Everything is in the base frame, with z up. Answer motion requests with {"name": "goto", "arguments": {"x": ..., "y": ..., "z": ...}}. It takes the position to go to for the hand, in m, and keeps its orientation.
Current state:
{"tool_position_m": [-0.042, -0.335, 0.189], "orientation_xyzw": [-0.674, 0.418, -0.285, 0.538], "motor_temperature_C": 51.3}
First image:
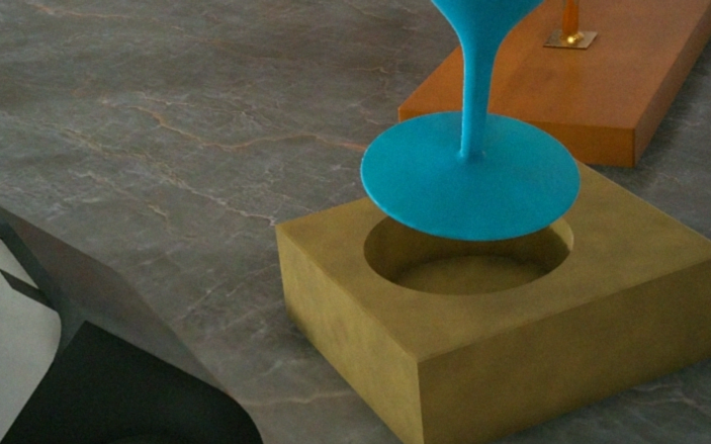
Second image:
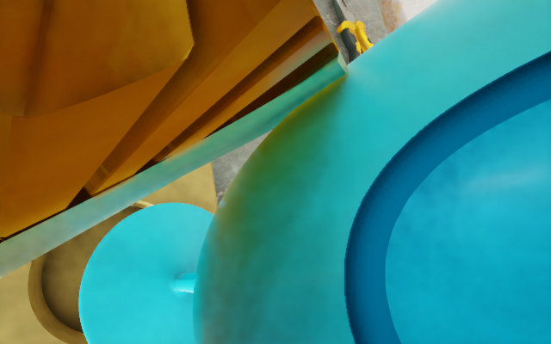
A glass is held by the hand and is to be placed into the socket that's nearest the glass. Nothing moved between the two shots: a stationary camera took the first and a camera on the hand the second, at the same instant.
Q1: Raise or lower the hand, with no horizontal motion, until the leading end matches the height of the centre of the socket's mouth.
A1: {"name": "goto", "arguments": {"x": -0.042, "y": -0.335, "z": 0.149}}
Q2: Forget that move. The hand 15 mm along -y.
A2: {"name": "goto", "arguments": {"x": -0.042, "y": -0.350, "z": 0.189}}
